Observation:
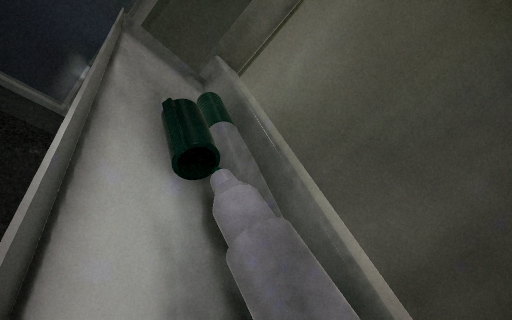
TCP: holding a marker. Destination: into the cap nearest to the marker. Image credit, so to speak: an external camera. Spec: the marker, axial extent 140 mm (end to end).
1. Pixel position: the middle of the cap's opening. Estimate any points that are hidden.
[197, 162]

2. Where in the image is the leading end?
[216, 169]

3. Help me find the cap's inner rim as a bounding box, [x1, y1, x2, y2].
[177, 146, 216, 177]

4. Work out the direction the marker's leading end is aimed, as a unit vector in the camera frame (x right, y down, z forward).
[-0.45, -0.56, 0.70]

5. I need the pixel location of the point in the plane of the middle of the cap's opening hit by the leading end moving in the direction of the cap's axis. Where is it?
[206, 145]

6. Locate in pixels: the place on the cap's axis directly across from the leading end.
[205, 187]

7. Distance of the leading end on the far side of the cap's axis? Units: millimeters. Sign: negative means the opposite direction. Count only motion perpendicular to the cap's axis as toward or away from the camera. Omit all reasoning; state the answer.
-5.9

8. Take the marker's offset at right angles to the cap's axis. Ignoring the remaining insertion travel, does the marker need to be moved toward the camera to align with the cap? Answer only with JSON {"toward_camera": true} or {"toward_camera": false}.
{"toward_camera": false}

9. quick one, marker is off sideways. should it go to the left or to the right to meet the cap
to the left

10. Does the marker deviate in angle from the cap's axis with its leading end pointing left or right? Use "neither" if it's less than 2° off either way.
Left

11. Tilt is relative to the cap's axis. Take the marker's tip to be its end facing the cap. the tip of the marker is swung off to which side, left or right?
left

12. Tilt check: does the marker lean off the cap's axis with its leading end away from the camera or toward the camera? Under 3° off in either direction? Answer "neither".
neither
